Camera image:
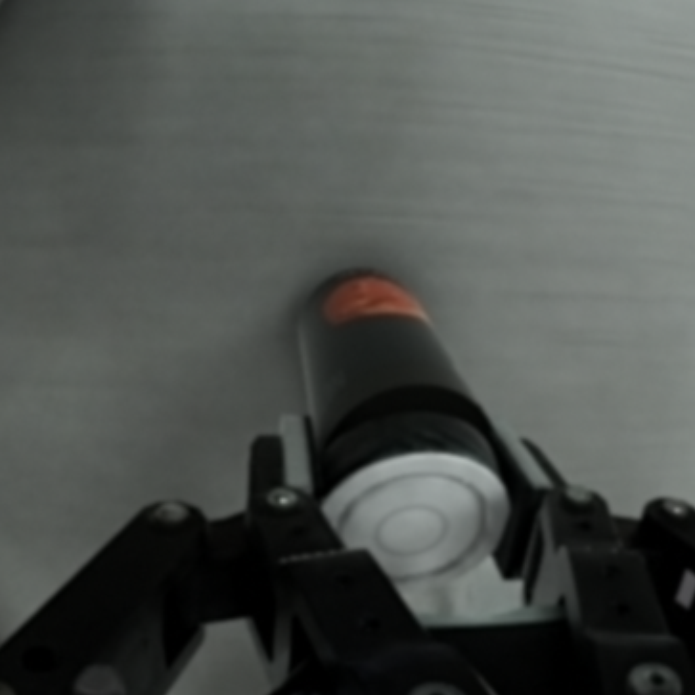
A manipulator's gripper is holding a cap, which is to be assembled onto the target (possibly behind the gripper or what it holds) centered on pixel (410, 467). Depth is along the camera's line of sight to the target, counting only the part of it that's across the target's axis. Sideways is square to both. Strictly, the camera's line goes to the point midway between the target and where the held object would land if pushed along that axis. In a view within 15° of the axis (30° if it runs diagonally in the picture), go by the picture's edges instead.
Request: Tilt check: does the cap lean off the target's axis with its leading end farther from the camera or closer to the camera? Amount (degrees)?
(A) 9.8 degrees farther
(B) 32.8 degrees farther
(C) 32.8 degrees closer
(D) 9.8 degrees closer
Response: D
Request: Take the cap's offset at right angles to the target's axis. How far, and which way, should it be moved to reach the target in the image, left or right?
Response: 3.0 mm right
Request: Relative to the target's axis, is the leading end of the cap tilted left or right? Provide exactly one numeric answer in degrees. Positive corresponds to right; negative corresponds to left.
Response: 4.1
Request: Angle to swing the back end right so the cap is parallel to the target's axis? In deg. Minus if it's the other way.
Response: 4.1
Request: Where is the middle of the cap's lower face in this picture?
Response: [402, 487]
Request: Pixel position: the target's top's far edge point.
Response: [432, 535]
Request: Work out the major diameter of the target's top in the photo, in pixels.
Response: 182
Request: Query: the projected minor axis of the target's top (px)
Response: 150
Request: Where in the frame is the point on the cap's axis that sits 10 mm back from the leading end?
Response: [409, 521]
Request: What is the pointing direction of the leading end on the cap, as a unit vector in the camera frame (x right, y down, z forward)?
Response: [0.04, -0.51, 0.86]
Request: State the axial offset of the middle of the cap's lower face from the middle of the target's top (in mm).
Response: 6.6
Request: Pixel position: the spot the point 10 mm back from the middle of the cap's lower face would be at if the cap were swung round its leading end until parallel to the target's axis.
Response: [410, 514]
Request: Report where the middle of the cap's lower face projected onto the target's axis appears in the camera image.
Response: [416, 483]
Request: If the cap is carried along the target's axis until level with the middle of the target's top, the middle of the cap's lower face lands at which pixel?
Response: [397, 470]
